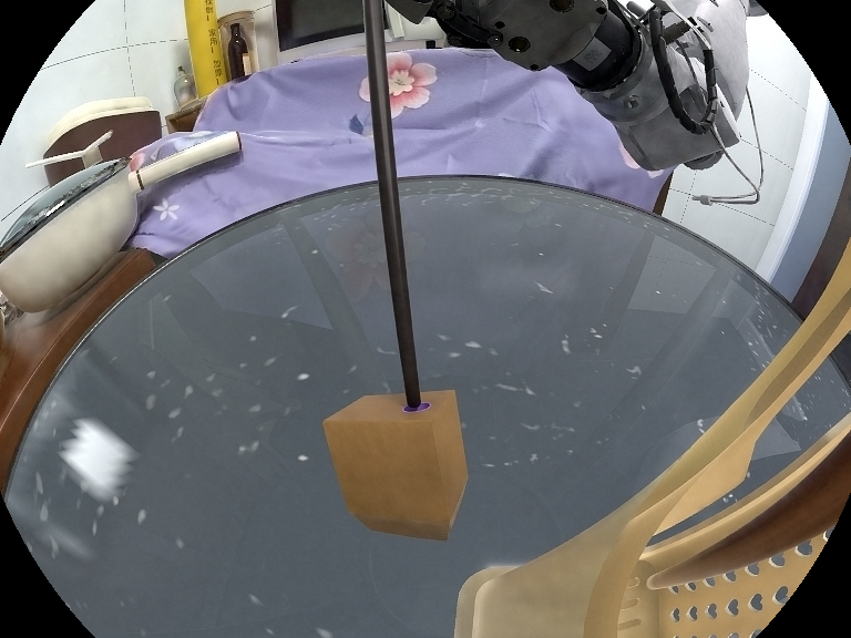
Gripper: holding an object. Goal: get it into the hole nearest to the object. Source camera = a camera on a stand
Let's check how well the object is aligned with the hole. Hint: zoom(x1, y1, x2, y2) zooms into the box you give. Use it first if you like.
zoom(340, 300, 470, 430)
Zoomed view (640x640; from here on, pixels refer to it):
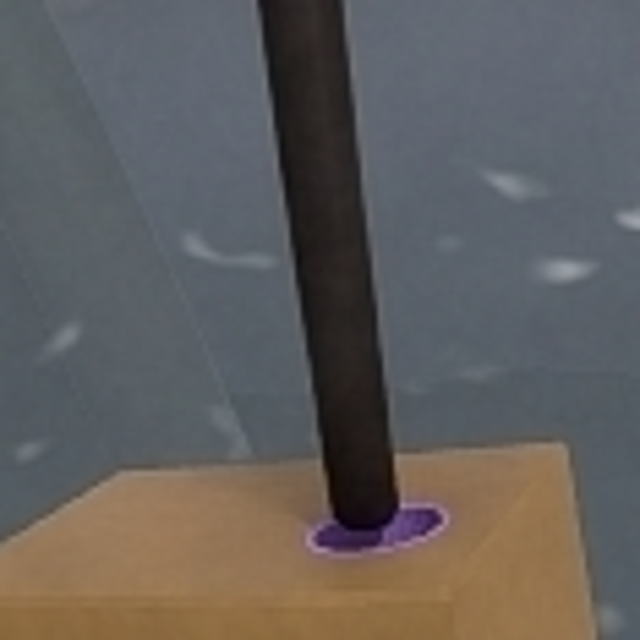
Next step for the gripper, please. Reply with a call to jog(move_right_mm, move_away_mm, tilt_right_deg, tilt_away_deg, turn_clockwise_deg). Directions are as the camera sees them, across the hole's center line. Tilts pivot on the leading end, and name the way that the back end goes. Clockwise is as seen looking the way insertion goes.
jog(0.5, -0.6, -3, 0, 0)
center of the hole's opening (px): (377, 528)
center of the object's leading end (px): (367, 525)
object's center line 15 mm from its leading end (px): (329, 241)
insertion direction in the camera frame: [0.17, 0.99, 0.03]
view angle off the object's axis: 73°
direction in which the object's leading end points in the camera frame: [0.12, 0.99, 0.02]
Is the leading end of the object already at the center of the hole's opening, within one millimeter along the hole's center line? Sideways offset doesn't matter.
yes
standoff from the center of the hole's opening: 0 mm
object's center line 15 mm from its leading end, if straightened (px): (315, 243)
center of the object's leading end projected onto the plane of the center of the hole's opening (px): (367, 527)
